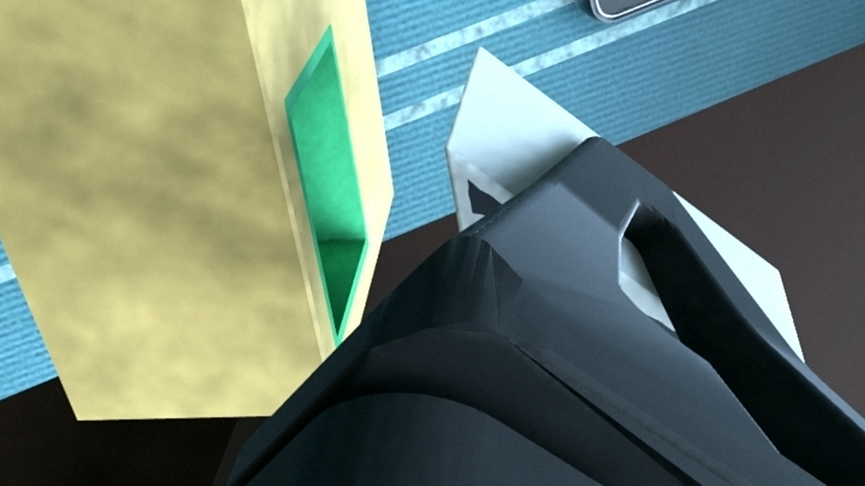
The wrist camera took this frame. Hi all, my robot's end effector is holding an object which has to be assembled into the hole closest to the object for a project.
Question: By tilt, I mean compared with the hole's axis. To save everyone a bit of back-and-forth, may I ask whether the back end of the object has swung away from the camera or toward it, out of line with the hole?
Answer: Toward
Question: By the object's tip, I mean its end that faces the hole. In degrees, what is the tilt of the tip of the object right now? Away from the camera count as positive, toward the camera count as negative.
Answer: +6°
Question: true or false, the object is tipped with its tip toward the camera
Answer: false
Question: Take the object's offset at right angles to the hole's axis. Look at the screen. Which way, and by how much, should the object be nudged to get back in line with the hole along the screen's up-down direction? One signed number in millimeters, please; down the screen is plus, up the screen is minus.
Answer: -7.2 mm
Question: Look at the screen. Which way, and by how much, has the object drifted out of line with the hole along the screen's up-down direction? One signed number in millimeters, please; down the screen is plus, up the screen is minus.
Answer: +7.2 mm
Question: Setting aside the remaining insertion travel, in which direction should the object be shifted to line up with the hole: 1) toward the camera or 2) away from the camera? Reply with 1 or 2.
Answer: 2
